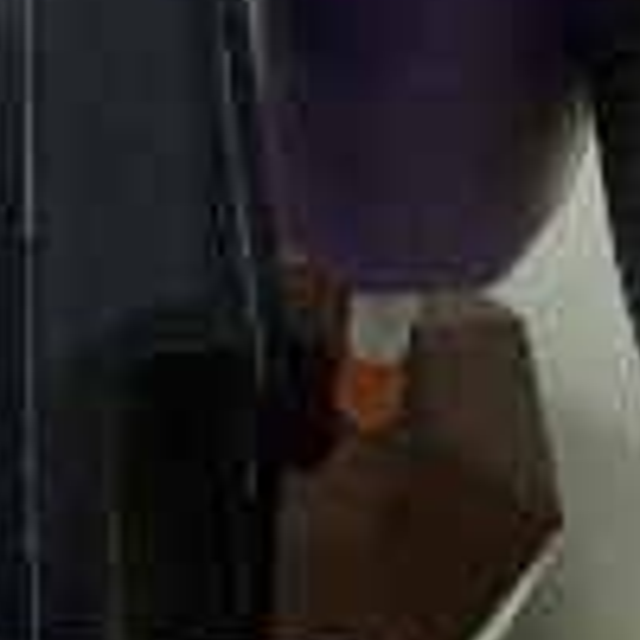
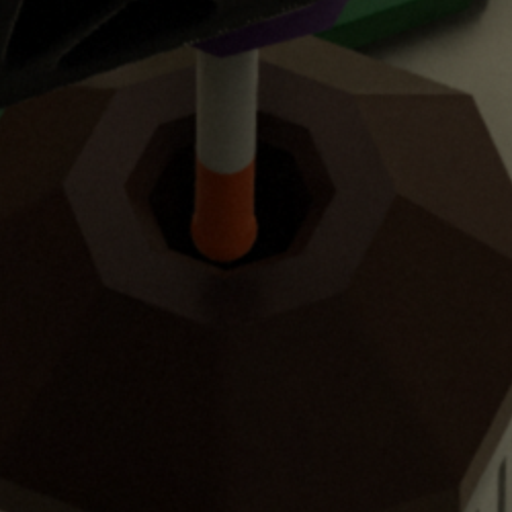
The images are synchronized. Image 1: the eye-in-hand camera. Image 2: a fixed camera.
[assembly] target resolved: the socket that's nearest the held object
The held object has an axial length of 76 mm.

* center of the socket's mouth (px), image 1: (281, 396)
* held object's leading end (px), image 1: (366, 407)
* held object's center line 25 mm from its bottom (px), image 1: (393, 247)
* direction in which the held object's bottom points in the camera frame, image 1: [-0.02, 0.58, 0.81]
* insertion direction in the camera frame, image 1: [-0.02, 0.54, 0.84]
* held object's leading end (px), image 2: (223, 246)
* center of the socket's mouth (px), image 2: (229, 189)
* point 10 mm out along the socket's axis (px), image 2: (225, 109)
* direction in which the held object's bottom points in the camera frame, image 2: [-0.05, 0.51, 0.86]
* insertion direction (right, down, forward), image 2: [-0.01, 0.50, 0.87]
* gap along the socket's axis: 2.5 mm
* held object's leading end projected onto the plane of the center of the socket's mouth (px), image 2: (224, 265)
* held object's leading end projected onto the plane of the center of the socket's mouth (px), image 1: (364, 419)
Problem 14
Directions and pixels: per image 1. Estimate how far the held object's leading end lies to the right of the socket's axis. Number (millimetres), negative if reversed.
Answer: 6.4
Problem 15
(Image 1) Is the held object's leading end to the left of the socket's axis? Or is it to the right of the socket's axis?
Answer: right
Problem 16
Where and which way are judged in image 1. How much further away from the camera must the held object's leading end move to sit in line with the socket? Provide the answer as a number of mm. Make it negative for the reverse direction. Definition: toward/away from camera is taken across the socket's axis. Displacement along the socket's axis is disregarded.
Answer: 1.0
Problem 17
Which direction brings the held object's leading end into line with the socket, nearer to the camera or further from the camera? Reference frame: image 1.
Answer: further
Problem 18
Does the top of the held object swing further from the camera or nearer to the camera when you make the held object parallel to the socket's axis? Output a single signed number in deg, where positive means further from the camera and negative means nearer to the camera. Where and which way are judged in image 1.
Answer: -3
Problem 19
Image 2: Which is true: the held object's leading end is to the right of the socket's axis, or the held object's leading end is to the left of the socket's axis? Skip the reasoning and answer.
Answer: left
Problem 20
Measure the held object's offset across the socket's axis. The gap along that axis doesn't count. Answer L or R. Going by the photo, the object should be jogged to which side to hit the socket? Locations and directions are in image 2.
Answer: R
